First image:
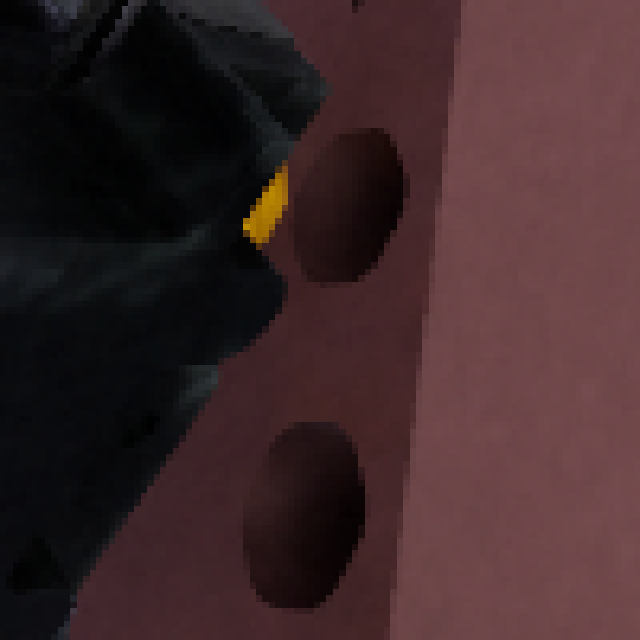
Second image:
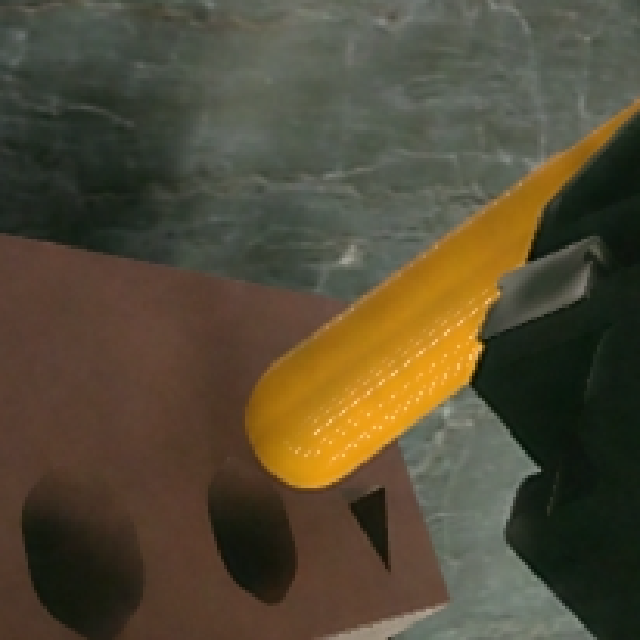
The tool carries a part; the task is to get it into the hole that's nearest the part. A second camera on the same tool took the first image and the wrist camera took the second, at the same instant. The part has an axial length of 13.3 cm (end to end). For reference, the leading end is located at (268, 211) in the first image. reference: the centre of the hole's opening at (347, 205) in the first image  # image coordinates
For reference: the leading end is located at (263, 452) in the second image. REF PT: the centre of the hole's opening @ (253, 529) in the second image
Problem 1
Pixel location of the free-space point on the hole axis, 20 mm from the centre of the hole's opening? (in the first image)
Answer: (213, 145)
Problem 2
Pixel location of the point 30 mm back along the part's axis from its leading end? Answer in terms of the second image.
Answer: (461, 304)
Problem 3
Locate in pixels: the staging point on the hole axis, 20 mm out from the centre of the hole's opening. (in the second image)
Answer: (392, 452)
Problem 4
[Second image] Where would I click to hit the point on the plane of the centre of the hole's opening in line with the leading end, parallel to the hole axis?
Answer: (230, 471)
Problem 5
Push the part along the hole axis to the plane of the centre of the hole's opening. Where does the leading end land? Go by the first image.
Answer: (299, 225)
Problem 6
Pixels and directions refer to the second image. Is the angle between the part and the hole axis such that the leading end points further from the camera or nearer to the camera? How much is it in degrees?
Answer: nearer, 7 degrees
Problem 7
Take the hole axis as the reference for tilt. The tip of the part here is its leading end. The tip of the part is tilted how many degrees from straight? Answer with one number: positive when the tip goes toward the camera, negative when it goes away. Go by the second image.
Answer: +7°
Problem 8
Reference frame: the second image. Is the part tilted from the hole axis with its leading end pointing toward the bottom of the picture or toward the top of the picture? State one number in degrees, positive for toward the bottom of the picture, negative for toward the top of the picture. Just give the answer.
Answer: 8
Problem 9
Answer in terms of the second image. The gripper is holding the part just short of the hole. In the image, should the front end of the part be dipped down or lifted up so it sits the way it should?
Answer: up
